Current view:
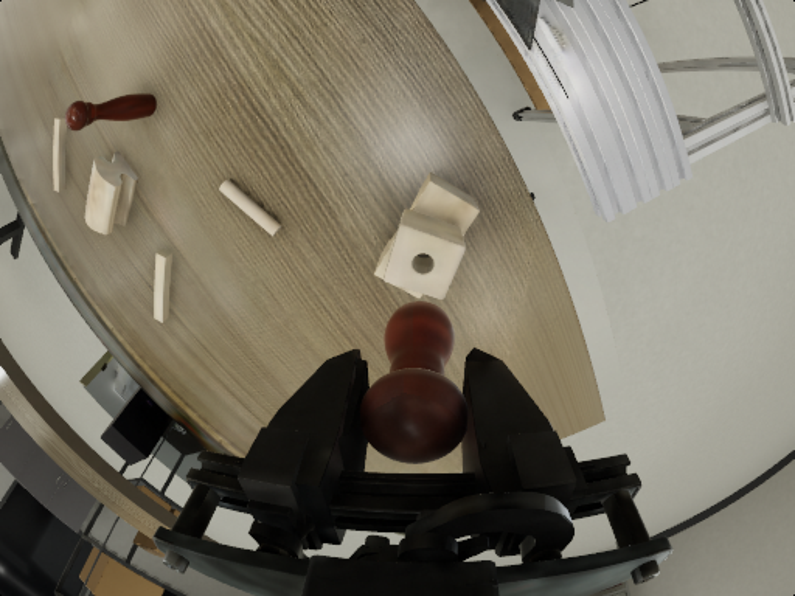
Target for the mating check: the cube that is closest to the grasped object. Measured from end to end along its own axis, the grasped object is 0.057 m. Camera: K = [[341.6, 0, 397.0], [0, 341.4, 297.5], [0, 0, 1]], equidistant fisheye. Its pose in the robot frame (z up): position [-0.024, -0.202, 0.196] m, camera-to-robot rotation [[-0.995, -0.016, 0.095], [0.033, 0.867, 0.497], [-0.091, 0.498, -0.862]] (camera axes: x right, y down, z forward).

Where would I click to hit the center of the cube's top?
(423, 264)
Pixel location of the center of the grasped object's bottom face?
(419, 329)
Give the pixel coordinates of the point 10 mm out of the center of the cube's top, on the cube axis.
(422, 274)
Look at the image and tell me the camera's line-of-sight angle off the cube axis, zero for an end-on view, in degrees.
24
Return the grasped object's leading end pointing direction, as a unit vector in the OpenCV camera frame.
[0.09, -0.40, 0.91]
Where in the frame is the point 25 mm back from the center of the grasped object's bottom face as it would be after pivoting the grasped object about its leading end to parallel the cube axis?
(416, 375)
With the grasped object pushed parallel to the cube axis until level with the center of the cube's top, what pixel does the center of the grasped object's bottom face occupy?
(422, 286)
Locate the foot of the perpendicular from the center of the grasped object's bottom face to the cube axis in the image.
(420, 304)
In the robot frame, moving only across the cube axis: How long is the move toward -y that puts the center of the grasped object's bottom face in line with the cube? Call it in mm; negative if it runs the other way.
10.9
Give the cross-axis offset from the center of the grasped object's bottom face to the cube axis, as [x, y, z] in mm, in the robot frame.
[-0.2, -10.9, 0.0]
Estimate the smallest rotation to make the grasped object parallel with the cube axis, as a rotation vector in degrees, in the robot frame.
[-6, 0, 0]
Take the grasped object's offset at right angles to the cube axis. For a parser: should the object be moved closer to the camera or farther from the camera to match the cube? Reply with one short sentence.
It should be moved closer to the camera.
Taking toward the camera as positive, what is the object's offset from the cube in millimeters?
-10.9 mm
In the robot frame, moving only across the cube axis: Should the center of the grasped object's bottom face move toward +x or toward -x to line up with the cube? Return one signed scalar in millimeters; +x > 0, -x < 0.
-0.2
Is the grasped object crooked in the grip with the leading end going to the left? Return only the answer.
No
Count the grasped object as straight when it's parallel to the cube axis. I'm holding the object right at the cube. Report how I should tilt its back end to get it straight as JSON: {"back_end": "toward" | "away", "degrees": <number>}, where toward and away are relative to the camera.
{"back_end": "away", "degrees": 6}
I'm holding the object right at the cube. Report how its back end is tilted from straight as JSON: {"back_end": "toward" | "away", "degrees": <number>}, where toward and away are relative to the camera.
{"back_end": "toward", "degrees": 6}
